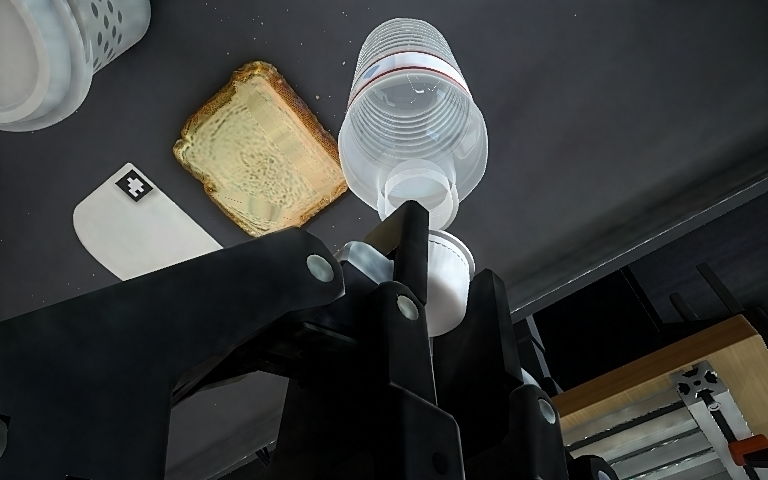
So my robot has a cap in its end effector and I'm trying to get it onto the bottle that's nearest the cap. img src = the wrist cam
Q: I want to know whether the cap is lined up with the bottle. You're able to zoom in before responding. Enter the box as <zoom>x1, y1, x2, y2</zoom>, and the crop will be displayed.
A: <zoom>340, 150, 520, 330</zoom>
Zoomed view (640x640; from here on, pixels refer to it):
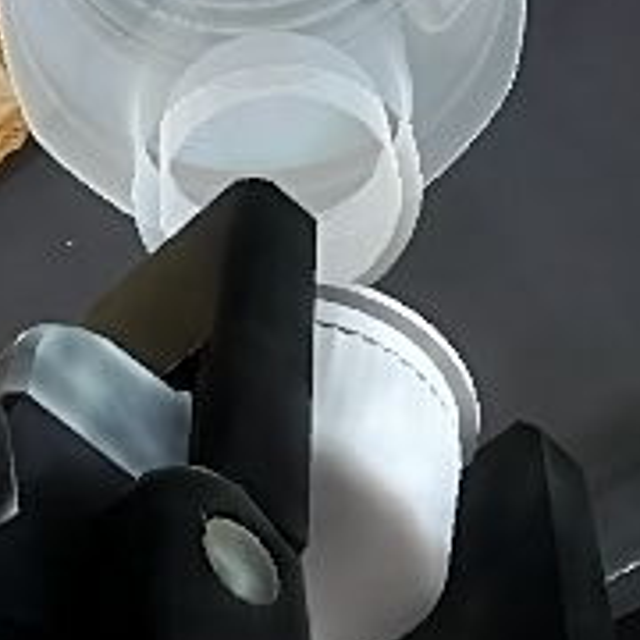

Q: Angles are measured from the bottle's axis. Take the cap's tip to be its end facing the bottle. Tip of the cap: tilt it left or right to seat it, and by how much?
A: Left by 13°

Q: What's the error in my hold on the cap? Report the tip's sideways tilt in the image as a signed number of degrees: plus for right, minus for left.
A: 13°

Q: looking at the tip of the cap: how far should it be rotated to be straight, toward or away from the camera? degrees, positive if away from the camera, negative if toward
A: +6°

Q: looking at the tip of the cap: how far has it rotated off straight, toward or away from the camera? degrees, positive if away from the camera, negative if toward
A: -6°

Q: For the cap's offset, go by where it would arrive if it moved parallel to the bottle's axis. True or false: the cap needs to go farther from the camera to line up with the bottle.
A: False

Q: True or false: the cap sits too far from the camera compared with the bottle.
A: True

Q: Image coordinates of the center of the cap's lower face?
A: (304, 404)

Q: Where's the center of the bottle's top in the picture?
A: (280, 204)

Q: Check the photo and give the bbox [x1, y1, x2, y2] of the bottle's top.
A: [161, 95, 401, 305]

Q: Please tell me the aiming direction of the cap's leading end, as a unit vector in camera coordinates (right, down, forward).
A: [0.21, -0.63, 0.74]

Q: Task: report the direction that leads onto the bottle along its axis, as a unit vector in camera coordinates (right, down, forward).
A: [0.00, -0.54, 0.84]

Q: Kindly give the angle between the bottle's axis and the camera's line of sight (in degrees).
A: 30°

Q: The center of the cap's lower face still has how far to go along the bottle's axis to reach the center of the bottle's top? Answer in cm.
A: 2.8 cm

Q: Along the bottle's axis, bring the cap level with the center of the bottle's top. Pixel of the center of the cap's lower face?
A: (283, 224)
